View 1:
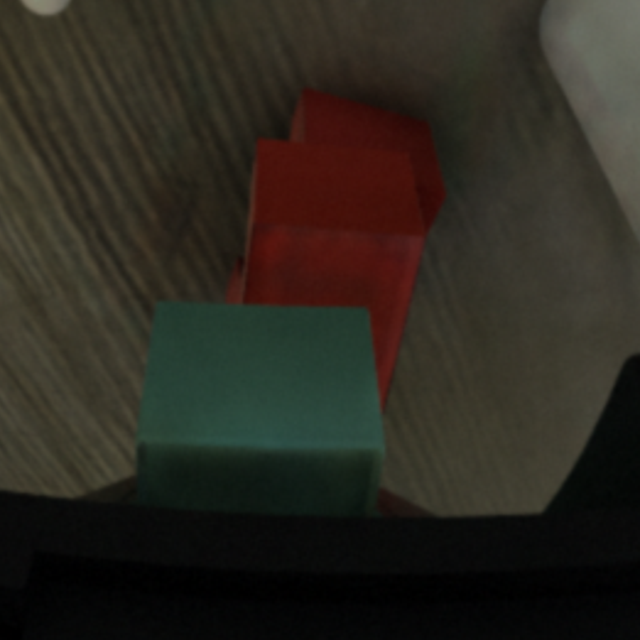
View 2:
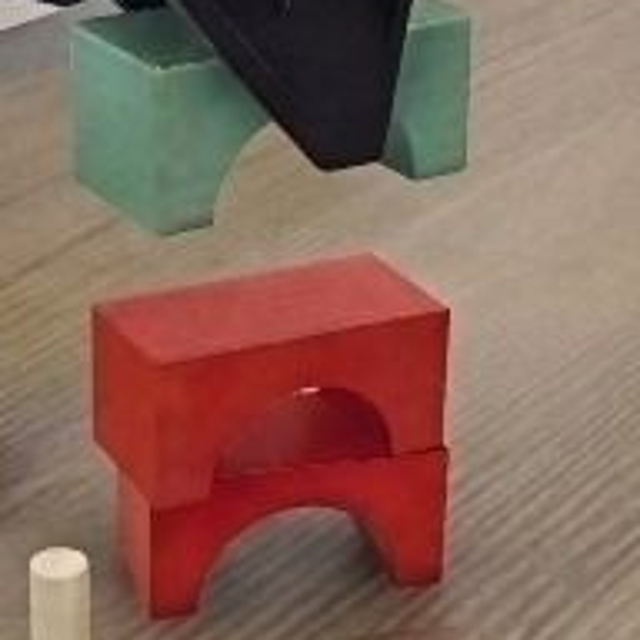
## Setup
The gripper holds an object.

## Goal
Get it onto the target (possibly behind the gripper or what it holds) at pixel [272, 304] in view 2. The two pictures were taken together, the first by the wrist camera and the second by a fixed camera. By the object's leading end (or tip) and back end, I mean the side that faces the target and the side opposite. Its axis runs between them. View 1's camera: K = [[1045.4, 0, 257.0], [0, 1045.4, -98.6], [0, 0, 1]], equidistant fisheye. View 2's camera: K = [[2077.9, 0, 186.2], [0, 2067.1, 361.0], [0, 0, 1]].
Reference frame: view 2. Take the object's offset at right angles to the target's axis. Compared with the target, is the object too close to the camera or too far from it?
Too close
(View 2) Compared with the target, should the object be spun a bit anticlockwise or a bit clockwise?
clockwise
